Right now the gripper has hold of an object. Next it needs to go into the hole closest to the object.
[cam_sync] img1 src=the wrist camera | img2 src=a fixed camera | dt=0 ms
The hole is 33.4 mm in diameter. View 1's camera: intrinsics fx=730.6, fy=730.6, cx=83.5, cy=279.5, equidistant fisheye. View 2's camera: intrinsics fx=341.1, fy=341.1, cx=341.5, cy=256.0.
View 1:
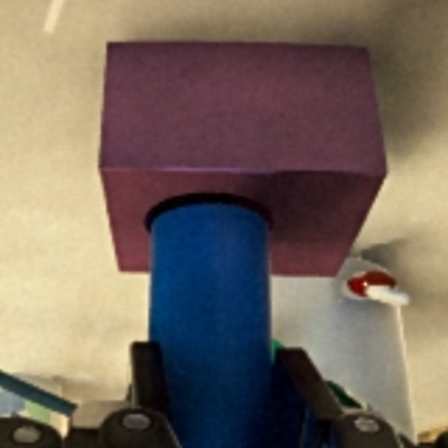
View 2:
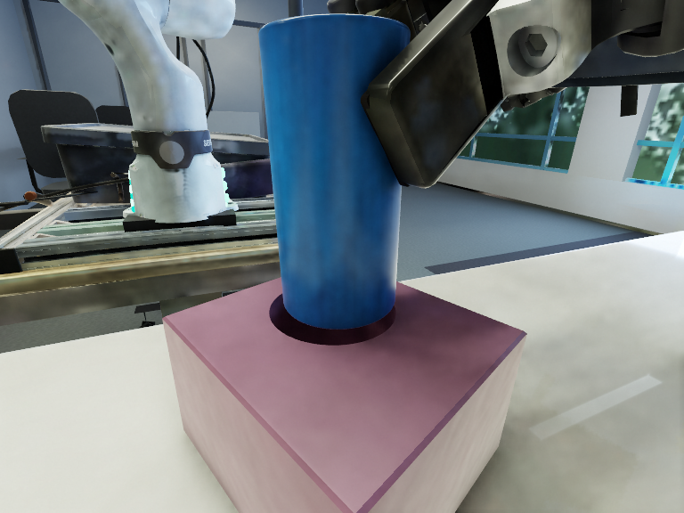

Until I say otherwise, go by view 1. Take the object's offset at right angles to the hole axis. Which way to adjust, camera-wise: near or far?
Far.
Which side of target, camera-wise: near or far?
Near.
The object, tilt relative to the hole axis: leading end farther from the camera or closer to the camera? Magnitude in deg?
Closer, 3°
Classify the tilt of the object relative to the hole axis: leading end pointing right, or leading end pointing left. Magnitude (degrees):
0°
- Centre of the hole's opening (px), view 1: [209, 223]
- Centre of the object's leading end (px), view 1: [210, 227]
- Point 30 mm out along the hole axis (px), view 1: [208, 336]
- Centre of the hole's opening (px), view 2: [332, 307]
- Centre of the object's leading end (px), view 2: [339, 298]
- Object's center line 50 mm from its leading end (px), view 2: [335, 91]
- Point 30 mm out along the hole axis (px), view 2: [334, 195]
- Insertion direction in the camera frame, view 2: [-0.02, 0.93, 0.36]
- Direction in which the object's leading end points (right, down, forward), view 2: [0.01, 0.92, 0.40]
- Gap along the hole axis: 2.1 mm
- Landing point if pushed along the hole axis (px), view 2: [339, 305]
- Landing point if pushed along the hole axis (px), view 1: [210, 219]
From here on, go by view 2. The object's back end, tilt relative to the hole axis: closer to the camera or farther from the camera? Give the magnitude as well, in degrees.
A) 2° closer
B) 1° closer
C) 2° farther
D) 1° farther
A
